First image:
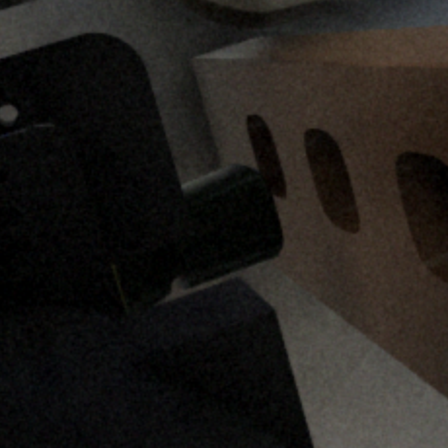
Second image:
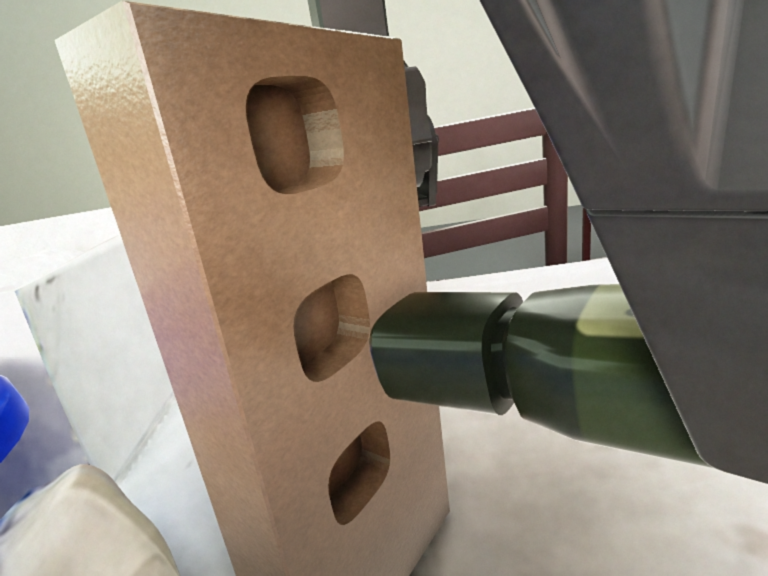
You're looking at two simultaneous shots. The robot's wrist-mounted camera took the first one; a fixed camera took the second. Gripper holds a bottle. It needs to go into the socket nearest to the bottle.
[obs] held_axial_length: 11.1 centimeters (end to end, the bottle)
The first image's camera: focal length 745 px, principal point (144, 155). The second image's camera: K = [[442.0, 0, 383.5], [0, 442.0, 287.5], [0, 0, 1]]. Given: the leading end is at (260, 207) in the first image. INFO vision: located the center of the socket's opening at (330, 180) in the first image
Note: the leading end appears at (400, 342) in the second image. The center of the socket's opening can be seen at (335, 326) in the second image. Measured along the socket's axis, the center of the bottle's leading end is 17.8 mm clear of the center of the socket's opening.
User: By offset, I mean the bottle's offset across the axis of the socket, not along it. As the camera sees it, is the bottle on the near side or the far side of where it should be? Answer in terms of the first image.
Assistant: the far side

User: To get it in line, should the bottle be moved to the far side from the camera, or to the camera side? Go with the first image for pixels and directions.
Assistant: To the camera side, 1.7 mm.

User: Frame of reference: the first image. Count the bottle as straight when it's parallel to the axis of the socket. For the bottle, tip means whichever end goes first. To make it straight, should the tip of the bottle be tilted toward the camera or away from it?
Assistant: The tip should be tilted 7.0° toward the camera.

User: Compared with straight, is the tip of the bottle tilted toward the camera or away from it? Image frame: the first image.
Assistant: The tip is tilted 7.0° away from the camera.
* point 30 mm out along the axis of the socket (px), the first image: (213, 222)
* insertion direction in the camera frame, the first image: [0.94, -0.32, 0.14]
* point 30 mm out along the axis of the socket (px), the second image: (448, 348)
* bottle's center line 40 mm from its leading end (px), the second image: (599, 358)
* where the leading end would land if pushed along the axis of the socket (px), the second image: (339, 330)
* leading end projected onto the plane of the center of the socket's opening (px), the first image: (328, 183)

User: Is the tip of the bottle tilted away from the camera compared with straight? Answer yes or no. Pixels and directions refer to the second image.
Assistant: yes

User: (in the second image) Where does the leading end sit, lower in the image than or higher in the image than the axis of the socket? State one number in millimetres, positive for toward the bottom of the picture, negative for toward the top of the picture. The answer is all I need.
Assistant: 0.8

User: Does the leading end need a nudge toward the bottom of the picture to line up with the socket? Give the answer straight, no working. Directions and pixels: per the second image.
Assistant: no
